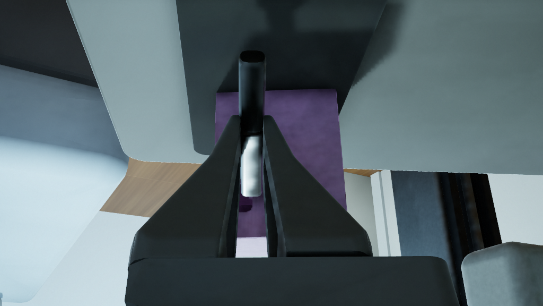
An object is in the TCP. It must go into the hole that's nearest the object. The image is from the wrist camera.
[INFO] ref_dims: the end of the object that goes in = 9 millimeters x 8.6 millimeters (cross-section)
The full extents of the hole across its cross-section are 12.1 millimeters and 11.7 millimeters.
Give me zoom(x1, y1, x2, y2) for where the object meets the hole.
zoom(200, 120, 330, 250)
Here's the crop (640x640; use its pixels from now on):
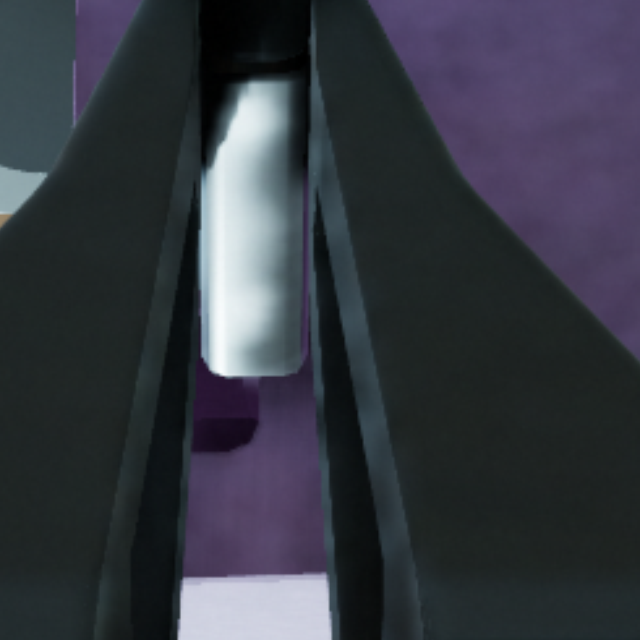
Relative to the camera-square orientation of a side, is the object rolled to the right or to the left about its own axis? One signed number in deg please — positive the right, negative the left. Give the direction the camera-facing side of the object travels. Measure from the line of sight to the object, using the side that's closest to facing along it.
2
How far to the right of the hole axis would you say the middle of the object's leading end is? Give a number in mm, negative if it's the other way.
6.0
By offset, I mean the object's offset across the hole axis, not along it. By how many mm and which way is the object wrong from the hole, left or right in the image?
6.0 mm right
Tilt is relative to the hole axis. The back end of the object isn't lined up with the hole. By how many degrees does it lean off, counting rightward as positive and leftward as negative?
+10°
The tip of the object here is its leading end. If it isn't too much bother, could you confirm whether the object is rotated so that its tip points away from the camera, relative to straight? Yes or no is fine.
No
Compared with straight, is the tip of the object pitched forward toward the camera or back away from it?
The tip is pitched forward toward the camera.
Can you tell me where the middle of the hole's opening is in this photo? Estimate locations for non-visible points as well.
(190, 385)
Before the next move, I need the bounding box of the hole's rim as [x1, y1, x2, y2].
[121, 317, 259, 454]
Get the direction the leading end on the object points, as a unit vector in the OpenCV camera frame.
[-0.03, 0.76, 0.65]
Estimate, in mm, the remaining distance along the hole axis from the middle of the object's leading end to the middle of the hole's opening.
8.4 mm
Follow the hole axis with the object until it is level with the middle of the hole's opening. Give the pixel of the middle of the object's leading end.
(261, 377)
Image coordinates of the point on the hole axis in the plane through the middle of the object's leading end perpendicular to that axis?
(180, 350)
